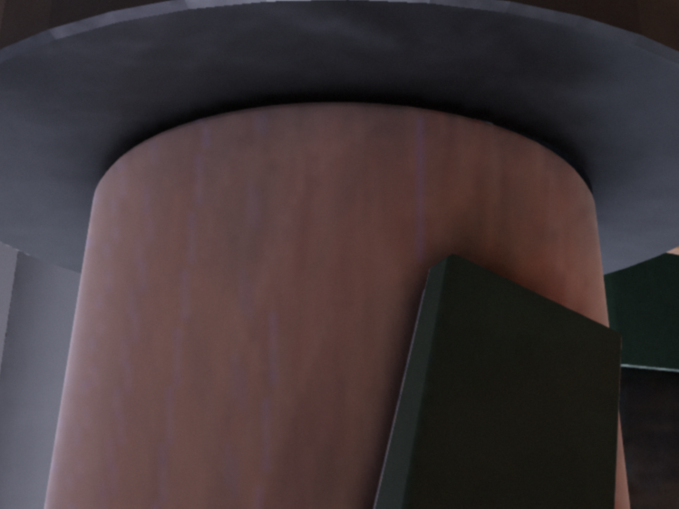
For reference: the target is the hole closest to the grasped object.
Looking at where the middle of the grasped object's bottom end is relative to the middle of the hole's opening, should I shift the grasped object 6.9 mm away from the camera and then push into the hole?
Not yet. Swing the grasped object's rear end 4 degrees away from the camera, pivoting on its leading end. Then make that move, and slide it straight in.
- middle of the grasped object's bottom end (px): (346, 226)
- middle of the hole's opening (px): (348, 212)
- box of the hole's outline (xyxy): [99, 105, 592, 278]
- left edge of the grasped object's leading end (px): (100, 223)
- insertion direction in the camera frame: [-0.01, -0.92, 0.39]
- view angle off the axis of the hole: 70 degrees
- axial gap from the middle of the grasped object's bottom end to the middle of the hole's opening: 4.9 mm
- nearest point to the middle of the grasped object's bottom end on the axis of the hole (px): (348, 239)
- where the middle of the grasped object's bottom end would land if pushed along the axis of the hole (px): (346, 198)
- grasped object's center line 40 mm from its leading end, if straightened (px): (345, 487)
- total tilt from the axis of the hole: 4 degrees
